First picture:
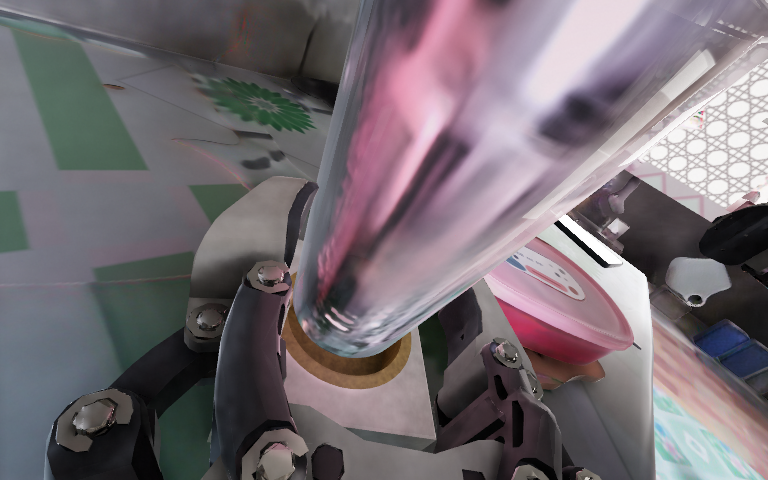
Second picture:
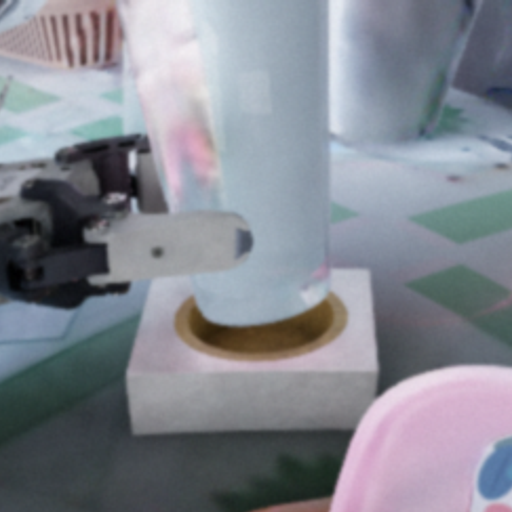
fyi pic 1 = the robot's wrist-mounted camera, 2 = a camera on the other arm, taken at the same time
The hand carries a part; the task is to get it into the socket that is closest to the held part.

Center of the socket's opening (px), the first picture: (348, 316)
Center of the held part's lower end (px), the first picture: (349, 304)
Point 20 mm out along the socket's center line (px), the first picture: (365, 290)
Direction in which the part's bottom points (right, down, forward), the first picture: [-0.39, 0.62, 0.68]
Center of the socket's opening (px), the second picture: (261, 315)
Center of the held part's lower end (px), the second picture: (265, 297)
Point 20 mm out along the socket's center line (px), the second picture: (262, 272)
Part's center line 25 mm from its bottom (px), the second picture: (256, 241)
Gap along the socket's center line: 7.0 mm
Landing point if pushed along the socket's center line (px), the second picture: (265, 312)
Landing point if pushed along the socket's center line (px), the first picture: (343, 312)
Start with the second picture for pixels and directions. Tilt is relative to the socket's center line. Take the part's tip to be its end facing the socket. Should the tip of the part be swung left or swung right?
It should be swung left.
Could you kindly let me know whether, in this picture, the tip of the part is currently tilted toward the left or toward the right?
The tip is tilted toward the right.
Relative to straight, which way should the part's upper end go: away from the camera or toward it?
Its upper end should go toward the camera.
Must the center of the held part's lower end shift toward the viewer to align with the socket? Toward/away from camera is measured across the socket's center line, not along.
Yes
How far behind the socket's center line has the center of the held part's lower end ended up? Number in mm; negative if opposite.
2.4
